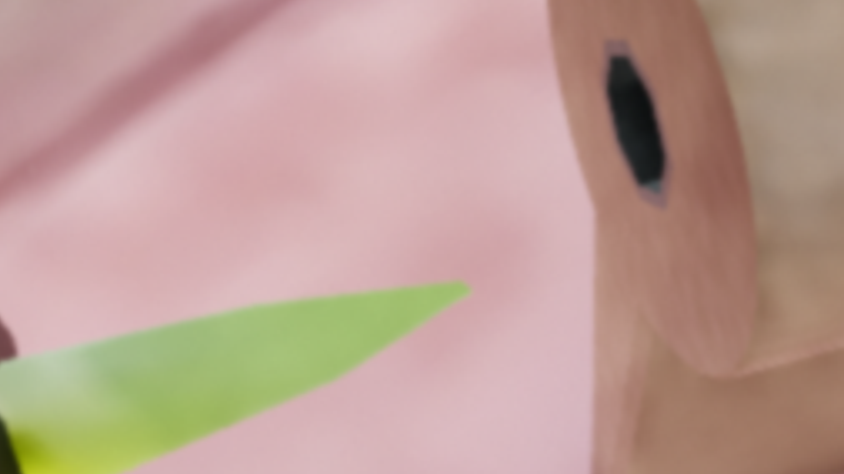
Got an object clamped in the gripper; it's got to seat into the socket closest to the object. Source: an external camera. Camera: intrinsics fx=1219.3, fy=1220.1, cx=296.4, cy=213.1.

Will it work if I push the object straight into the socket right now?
No. Shift the object 9.1 mm toward the top of the picture and 1.9 mm away from the viewer. Then slide it straight in.

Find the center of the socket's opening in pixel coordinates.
(634, 124)

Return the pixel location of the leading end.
(471, 286)

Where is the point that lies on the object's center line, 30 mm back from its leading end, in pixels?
(112, 399)

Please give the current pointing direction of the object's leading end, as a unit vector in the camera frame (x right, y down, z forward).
[0.95, -0.30, 0.01]

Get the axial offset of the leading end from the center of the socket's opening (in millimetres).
16.9 mm

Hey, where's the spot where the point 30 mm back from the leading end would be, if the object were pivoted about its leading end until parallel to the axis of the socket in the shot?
(108, 387)

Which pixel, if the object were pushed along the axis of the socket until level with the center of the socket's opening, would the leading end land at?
(673, 230)
